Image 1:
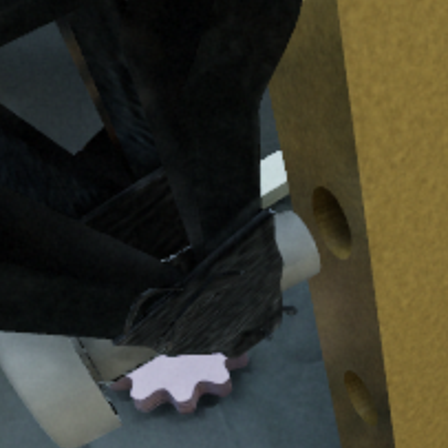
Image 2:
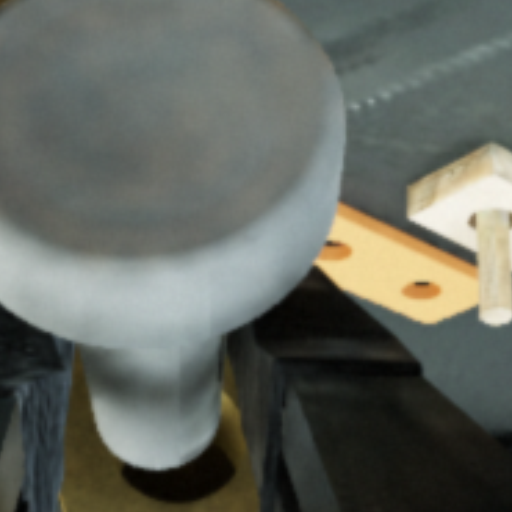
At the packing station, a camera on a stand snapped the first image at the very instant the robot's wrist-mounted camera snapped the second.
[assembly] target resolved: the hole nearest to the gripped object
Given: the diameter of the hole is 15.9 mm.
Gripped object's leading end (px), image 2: [157, 413]
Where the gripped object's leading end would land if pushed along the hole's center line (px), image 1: [336, 229]

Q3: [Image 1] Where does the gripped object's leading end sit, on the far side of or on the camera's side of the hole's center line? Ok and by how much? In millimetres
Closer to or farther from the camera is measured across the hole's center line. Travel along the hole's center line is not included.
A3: Camera's side, 1.5 mm

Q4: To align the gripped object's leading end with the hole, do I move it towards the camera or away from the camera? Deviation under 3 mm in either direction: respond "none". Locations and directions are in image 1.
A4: none
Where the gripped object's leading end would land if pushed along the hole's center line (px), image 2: [159, 437]
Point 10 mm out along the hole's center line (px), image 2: [177, 407]
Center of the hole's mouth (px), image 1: [331, 223]
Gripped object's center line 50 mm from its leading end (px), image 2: [139, 144]

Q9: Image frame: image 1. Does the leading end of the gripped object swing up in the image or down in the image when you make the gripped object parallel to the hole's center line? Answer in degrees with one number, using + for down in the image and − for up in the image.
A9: 3
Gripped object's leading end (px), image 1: [303, 242]
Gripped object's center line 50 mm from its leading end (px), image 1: [51, 356]

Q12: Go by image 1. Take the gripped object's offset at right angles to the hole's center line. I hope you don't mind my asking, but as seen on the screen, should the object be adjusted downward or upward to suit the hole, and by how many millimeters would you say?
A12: Upward, 1.6 mm

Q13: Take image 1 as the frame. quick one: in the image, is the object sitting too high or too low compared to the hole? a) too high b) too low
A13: b
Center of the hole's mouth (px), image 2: [177, 438]

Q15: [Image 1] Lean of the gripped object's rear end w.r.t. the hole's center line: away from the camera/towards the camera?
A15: Away

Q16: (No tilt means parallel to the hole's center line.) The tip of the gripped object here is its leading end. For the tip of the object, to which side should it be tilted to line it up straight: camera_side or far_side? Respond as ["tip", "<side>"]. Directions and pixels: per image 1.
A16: ["tip", "far_side"]
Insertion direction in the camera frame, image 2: [0.00, 0.51, 0.86]

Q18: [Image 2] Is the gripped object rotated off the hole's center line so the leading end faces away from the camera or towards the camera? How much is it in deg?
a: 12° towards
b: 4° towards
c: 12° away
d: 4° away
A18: b

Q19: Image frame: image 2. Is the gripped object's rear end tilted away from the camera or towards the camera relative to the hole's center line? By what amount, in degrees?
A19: Away, 4°
